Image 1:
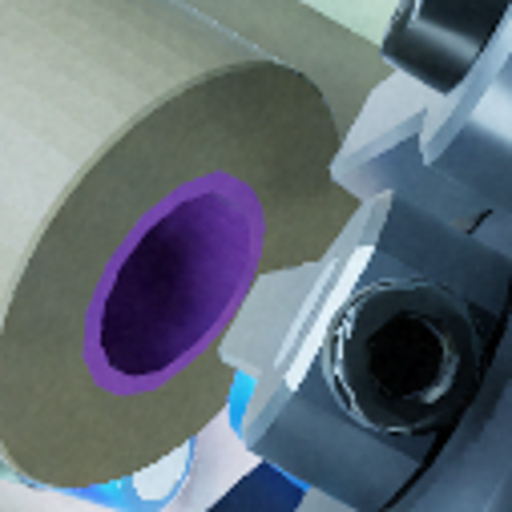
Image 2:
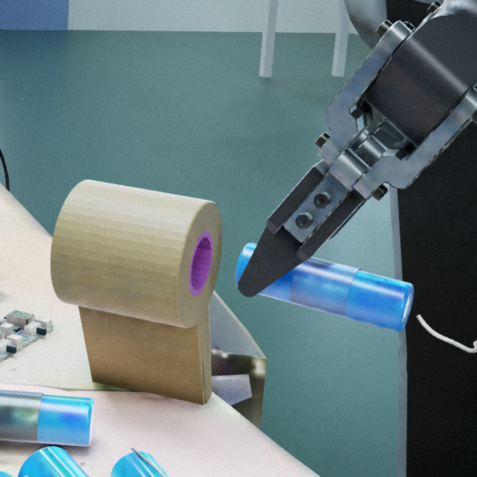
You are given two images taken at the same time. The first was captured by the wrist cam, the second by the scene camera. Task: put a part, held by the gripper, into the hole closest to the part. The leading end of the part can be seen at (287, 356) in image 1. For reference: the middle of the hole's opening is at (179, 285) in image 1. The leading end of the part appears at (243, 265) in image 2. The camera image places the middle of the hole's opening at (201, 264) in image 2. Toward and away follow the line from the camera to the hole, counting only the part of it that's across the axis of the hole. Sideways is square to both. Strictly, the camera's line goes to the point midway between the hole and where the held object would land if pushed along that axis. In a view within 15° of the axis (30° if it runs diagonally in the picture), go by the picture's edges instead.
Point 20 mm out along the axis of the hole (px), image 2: (251, 274)
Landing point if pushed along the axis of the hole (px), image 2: (202, 257)
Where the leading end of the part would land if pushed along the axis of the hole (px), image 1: (169, 273)

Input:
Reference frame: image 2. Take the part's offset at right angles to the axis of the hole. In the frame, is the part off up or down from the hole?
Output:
up

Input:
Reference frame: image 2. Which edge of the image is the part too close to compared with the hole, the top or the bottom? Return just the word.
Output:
top

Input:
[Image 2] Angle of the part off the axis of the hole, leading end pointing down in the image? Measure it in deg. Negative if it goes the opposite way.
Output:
-3.9

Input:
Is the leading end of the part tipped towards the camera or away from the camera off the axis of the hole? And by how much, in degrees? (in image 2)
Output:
Away, 1.1°
